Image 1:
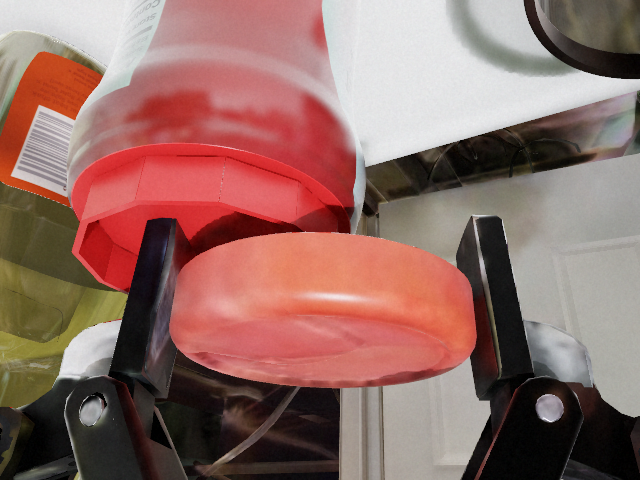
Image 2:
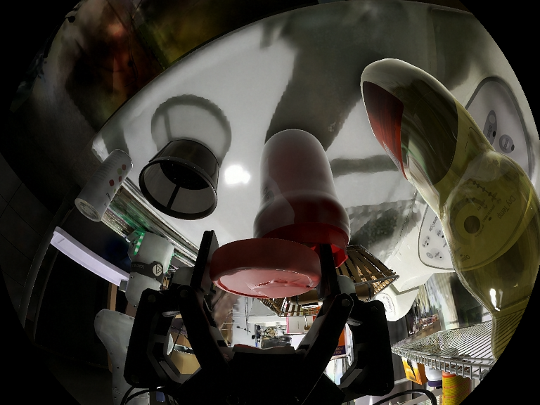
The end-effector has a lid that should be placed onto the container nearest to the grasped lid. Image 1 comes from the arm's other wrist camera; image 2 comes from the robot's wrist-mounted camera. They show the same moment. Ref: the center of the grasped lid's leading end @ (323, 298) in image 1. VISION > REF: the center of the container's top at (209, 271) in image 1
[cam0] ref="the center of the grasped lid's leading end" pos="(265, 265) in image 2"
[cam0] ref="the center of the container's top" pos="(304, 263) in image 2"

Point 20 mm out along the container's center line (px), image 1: (196, 358)
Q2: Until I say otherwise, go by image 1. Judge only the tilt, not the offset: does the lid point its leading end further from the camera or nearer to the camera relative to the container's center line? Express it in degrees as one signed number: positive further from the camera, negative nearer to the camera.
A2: -1
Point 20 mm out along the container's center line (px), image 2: (306, 292)
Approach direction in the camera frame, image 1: [0.04, -0.88, 0.48]
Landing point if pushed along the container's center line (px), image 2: (265, 259)
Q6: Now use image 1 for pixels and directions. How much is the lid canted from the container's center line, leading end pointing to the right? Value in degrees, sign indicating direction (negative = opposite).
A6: 0
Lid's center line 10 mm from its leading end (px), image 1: (322, 341)
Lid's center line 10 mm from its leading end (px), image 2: (265, 280)
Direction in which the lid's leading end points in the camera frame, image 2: [0.01, -0.74, 0.67]
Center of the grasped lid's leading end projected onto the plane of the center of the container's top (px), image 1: (324, 282)
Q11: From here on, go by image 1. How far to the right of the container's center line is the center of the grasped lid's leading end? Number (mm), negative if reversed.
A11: 26.1
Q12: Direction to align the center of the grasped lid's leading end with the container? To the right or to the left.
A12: Left
